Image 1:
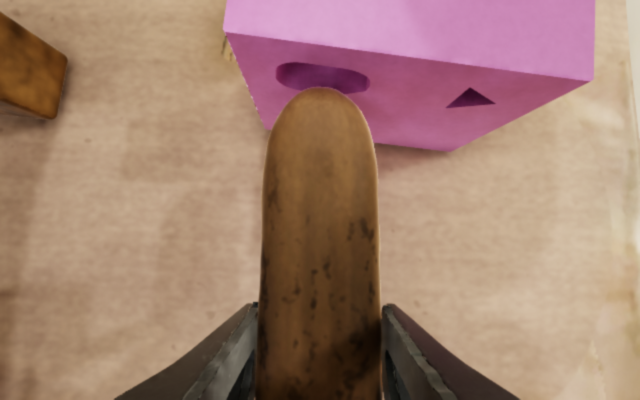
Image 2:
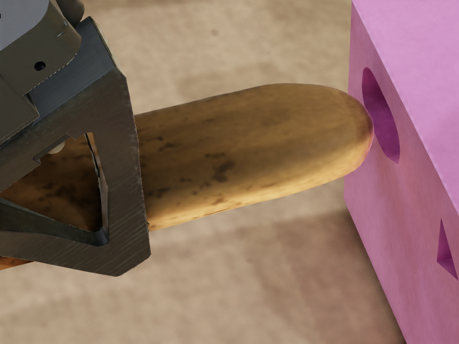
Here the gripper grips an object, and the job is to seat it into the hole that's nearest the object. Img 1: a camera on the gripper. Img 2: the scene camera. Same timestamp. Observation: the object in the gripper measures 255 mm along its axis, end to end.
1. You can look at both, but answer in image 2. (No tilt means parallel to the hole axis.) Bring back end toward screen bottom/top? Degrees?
Toward screen top, 3°
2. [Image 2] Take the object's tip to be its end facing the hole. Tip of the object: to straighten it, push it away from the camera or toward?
Toward
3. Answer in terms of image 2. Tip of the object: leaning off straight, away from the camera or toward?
Away
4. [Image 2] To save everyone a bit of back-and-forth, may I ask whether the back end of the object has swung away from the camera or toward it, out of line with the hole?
Toward
